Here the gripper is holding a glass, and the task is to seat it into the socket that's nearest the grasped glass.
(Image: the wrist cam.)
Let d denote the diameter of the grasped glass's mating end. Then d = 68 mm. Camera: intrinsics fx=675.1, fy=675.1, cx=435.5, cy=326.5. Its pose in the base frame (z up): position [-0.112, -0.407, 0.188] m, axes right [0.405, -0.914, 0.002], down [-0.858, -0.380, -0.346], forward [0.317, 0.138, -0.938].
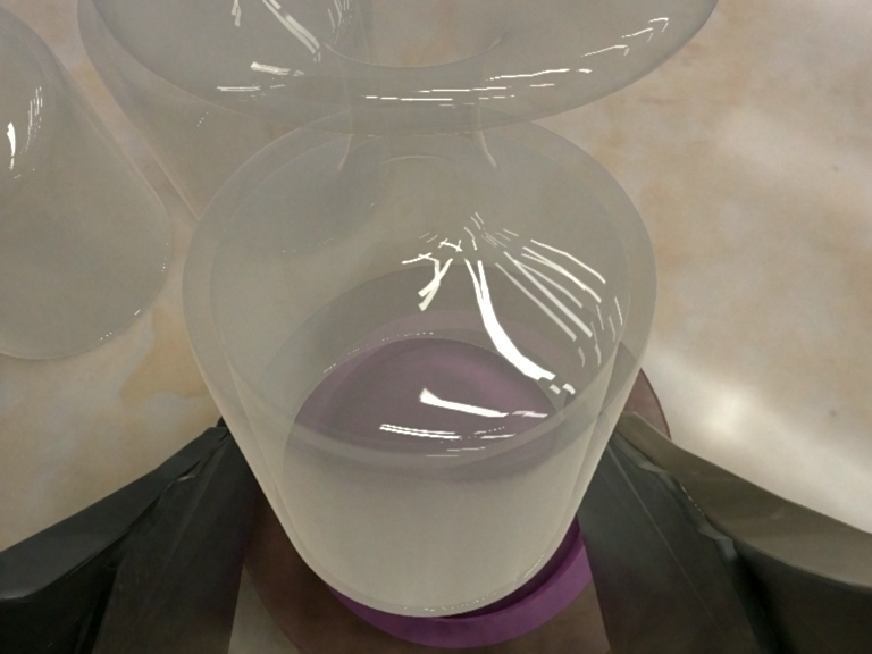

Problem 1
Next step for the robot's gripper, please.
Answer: Swing the glass's top 16 degrees toward the bottom of the picture, pivoting on its lower end. Move the glass 6.5 mm to the right. Then guide it straight in.
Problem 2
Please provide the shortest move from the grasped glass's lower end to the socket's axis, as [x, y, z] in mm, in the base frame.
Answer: [2.5, -6.0, 0.0]
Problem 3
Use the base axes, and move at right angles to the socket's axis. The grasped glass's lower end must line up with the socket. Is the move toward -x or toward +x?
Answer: +x
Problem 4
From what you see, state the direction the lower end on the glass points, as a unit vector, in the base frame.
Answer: [-0.24, -0.11, -0.96]
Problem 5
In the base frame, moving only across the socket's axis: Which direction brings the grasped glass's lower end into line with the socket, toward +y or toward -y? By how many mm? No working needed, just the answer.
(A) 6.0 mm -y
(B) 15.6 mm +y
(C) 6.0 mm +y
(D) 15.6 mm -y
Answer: A
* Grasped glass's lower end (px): (427, 456)
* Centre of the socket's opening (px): (455, 464)
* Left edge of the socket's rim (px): (310, 464)
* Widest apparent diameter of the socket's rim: 294 px
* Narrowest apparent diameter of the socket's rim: 289 px
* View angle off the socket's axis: 9 degrees
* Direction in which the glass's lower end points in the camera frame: [0.00, 0.59, 0.81]
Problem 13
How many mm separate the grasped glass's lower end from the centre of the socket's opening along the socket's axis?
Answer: Can't tell exactly when looking along the axis: about 0 to 13 mm. A side view would help.
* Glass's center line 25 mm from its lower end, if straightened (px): (425, 434)
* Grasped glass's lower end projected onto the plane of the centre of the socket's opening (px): (427, 463)
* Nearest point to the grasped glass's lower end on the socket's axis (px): (456, 457)
